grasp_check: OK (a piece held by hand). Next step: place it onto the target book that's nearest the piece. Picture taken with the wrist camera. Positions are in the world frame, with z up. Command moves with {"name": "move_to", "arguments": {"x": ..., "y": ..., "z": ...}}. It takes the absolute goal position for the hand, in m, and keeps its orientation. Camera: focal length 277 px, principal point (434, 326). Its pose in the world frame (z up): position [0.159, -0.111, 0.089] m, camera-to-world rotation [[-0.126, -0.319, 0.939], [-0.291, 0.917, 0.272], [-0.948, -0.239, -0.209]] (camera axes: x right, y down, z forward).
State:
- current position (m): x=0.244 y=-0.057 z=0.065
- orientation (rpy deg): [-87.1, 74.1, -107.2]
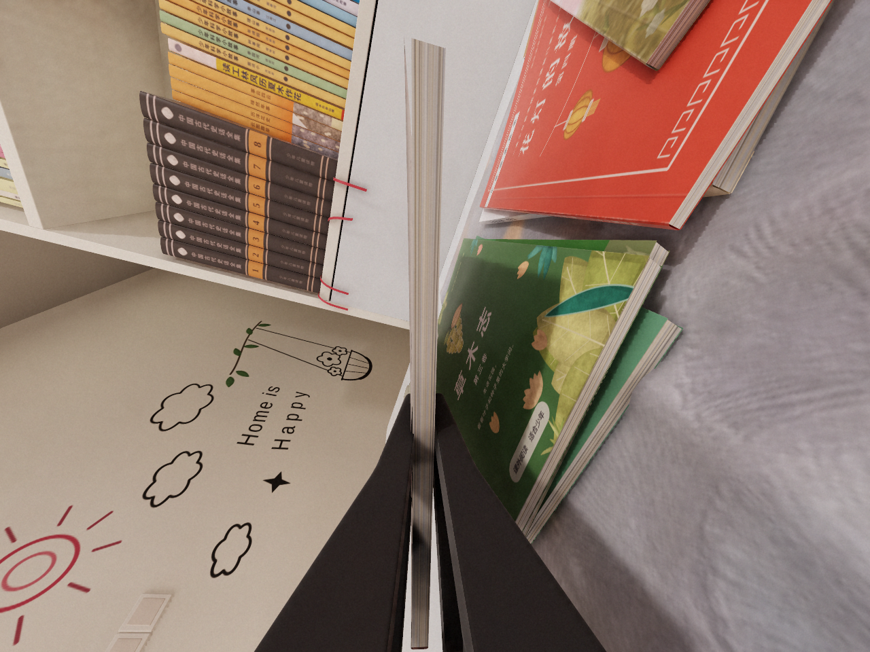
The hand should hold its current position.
{"name": "move_to", "arguments": {"x": 0.244, "y": -0.057, "z": 0.065}}
